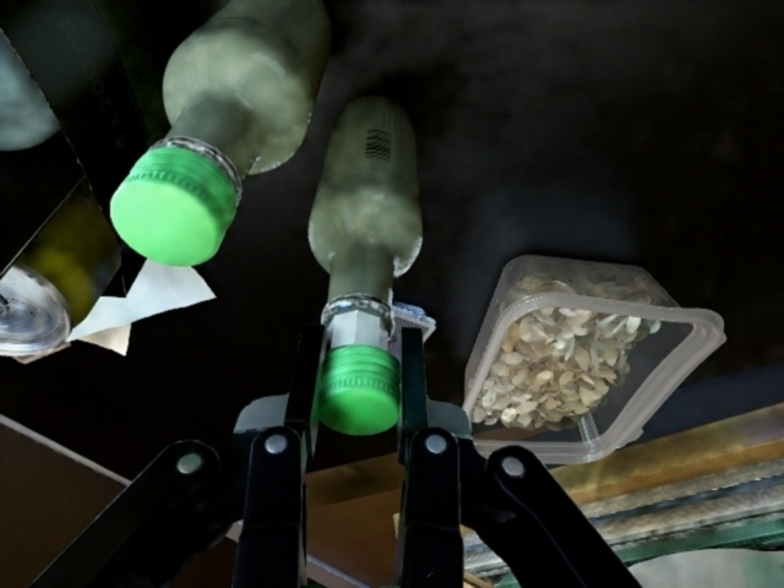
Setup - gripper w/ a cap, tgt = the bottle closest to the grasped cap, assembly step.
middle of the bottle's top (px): [354, 364]
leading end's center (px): [361, 367]
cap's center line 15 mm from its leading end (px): [359, 408]
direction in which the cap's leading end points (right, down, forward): [-0.01, -0.69, 0.72]
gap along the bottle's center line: 1.1 mm
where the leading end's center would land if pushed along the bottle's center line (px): [361, 365]
